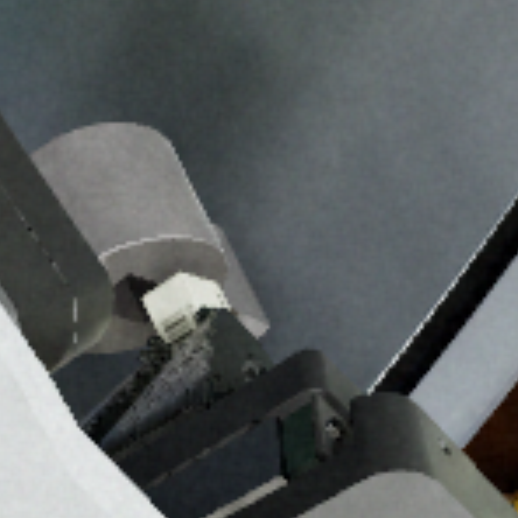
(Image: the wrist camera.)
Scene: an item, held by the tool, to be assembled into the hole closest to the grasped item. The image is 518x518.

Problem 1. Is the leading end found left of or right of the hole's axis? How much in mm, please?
right, 9 mm
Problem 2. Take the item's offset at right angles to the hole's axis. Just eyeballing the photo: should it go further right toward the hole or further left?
It should go further left.
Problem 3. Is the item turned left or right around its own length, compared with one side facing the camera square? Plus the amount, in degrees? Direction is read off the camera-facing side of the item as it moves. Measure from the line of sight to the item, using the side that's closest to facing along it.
left, 22°
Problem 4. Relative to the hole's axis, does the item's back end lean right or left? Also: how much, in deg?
right, 3°
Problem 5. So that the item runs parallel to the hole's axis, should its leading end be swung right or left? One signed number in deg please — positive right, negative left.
+3
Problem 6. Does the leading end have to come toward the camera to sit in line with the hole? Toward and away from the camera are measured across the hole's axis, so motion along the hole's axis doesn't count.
no
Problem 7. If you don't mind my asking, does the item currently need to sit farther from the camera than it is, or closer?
farther
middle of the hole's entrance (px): (137, 300)
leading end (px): (179, 289)
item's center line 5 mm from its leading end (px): (189, 308)
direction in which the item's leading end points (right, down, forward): [-0.41, -0.72, 0.56]
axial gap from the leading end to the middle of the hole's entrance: 4 mm
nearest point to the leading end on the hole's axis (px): (143, 315)
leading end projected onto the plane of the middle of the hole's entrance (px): (172, 274)
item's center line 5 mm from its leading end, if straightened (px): (187, 307)
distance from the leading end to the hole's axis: 10 mm
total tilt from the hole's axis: 10°
